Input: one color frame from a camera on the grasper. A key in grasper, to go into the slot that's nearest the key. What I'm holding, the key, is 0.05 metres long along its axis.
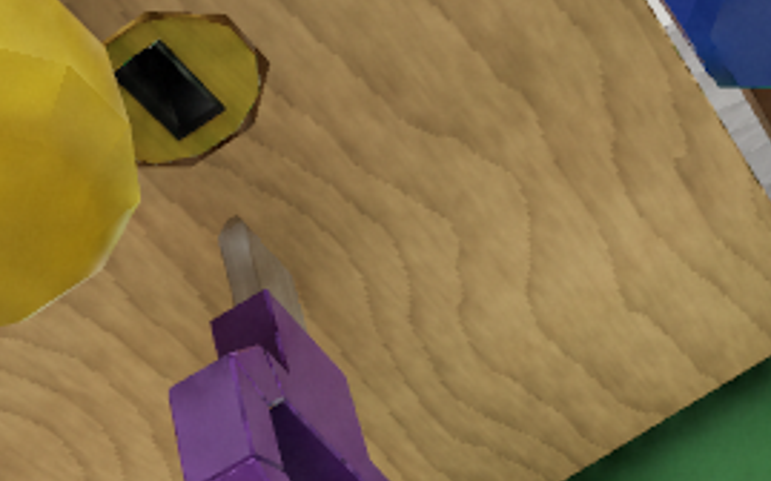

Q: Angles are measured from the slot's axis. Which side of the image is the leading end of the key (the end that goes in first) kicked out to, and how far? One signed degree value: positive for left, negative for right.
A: -4°
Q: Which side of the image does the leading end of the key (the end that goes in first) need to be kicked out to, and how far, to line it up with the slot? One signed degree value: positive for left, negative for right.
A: 4°
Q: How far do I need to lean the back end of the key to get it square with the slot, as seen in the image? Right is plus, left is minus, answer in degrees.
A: 4°
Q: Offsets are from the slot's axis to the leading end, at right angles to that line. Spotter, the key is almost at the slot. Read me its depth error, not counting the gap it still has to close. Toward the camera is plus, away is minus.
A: -5.8 mm
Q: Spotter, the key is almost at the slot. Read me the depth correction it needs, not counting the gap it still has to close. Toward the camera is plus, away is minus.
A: +5.8 mm
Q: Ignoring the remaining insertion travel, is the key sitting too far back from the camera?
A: Yes.
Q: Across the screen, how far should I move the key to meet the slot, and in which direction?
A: 2.6 mm to the left
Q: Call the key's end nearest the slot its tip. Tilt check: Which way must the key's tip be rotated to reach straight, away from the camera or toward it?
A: The tip must be rotated 6° toward the camera.
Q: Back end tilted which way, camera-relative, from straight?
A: Toward the camera.
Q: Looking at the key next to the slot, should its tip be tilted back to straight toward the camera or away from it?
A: Its tip should be tilted back toward the camera.
